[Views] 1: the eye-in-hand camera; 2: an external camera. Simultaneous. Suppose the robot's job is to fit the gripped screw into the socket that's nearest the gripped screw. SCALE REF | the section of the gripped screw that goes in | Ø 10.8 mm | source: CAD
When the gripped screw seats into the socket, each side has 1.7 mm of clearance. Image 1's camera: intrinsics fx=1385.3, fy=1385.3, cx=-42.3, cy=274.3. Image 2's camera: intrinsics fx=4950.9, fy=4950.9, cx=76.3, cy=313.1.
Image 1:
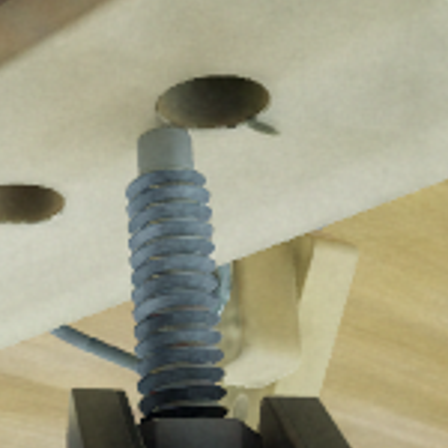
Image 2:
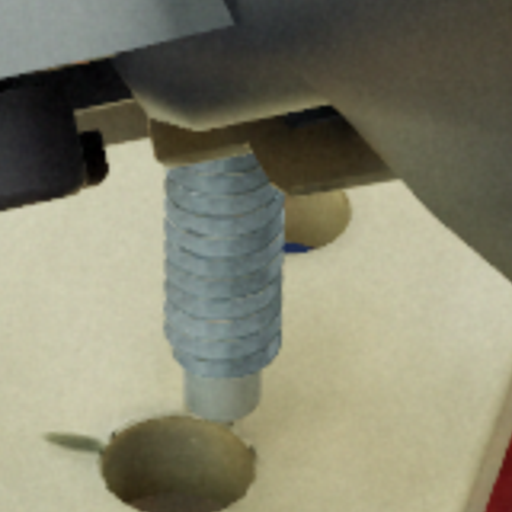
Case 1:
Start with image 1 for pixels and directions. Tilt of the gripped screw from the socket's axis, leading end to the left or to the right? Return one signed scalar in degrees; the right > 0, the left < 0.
-1
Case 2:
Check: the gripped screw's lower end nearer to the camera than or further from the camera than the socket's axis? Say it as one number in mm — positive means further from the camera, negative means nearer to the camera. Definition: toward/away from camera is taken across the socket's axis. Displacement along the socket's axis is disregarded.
2.8
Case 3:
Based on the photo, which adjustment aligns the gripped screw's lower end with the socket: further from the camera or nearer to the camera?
nearer
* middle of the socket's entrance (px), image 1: (213, 104)
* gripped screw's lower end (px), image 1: (163, 137)
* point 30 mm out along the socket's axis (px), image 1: (228, 317)
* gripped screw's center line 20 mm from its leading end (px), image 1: (173, 277)
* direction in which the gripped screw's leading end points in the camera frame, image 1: [-0.01, -0.93, 0.37]
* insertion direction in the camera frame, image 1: [0.01, -0.92, 0.38]
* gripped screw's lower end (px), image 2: (222, 399)
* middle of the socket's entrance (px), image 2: (177, 464)
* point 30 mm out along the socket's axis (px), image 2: (186, 214)
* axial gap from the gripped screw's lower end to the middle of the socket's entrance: 2.9 mm
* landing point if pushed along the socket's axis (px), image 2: (221, 423)
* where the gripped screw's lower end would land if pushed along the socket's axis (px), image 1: (162, 118)
